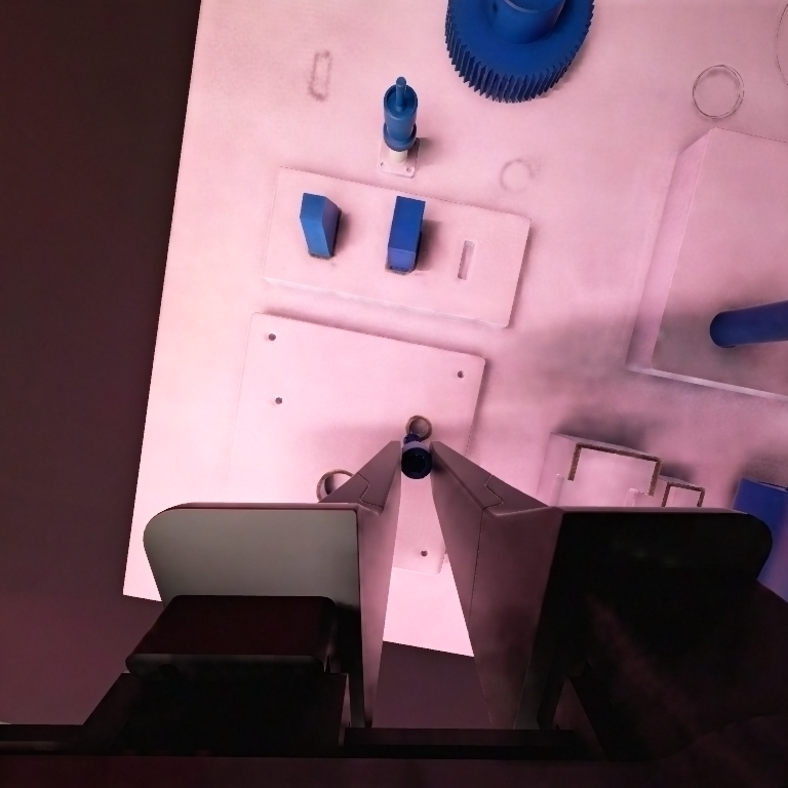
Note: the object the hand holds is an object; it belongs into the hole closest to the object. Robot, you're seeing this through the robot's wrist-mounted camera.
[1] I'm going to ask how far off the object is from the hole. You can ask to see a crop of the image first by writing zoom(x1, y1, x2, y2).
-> zoom(360, 370, 470, 480)
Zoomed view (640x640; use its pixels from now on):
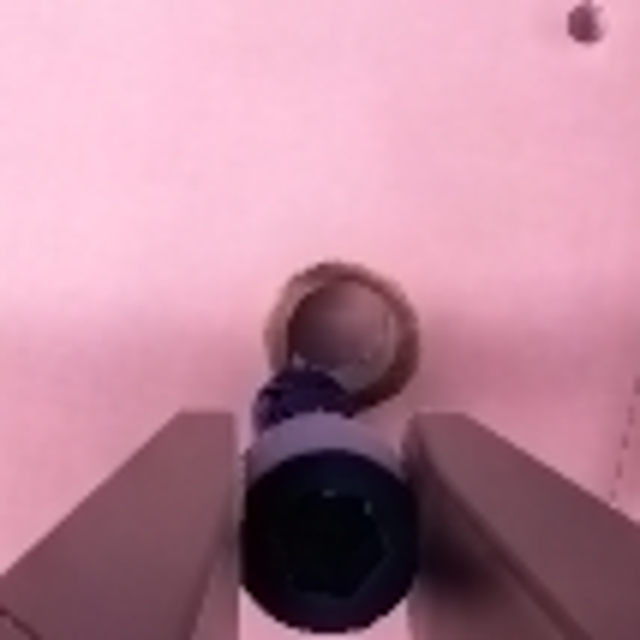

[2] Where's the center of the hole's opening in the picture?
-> [342, 337]

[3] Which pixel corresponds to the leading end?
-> [301, 413]

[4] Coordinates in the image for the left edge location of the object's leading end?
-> [251, 413]

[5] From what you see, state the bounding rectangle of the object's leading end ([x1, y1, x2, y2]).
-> [252, 365, 350, 460]

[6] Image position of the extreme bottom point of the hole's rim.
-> [342, 394]

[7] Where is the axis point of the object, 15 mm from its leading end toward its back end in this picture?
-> [314, 475]

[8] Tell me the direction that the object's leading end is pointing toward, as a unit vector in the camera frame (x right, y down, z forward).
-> [0.00, -0.13, 0.99]

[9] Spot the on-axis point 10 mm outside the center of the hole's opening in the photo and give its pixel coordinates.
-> [354, 363]

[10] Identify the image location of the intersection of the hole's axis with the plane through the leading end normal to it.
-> [344, 342]

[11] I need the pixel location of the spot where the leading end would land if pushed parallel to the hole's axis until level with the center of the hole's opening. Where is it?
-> [300, 408]

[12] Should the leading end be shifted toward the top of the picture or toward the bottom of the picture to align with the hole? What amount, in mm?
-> 5.8 mm up

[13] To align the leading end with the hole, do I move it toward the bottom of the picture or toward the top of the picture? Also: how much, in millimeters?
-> 5.8 mm up

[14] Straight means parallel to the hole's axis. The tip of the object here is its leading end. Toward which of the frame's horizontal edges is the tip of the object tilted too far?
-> Toward the top edge

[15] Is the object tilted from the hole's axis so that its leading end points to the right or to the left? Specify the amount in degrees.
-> 0°

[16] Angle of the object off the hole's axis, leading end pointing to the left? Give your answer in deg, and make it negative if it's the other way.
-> 0
